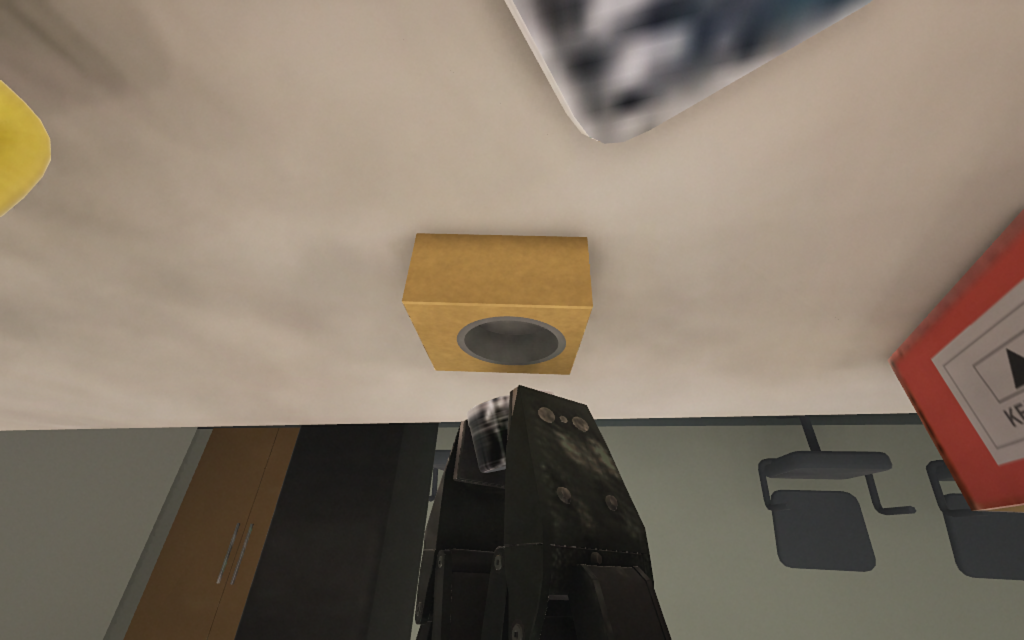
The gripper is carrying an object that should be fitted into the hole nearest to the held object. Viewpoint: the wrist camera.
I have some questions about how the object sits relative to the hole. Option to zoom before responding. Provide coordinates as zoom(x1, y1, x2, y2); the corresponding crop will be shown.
zoom(450, 280, 640, 470)
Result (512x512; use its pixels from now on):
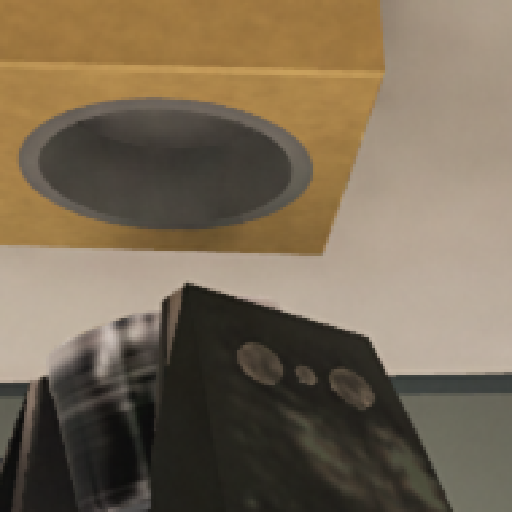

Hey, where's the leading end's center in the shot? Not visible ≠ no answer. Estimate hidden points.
(164, 333)

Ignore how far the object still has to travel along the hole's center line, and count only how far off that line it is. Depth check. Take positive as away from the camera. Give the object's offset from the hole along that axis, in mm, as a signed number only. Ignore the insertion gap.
+12

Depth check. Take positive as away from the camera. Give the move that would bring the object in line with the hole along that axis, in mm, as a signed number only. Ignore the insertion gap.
-12

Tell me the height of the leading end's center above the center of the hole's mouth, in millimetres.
18 mm

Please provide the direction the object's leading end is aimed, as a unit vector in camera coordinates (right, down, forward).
[-0.23, -0.89, 0.40]

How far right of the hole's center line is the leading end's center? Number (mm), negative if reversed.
1

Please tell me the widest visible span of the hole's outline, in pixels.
254 px

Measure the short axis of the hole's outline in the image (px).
113 px

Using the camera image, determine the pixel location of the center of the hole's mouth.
(165, 172)

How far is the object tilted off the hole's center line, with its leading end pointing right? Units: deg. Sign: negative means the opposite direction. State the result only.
-15

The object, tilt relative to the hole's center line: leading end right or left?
Left

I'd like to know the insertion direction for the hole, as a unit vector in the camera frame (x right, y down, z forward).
[0.04, -0.87, 0.50]

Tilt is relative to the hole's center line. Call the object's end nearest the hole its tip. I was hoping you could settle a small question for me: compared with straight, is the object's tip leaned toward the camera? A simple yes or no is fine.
Yes

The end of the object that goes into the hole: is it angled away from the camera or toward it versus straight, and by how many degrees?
Toward the camera, 6°

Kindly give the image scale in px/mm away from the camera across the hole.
3.4

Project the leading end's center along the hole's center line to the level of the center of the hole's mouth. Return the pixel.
(169, 209)

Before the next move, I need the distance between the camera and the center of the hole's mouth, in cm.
13.2 cm
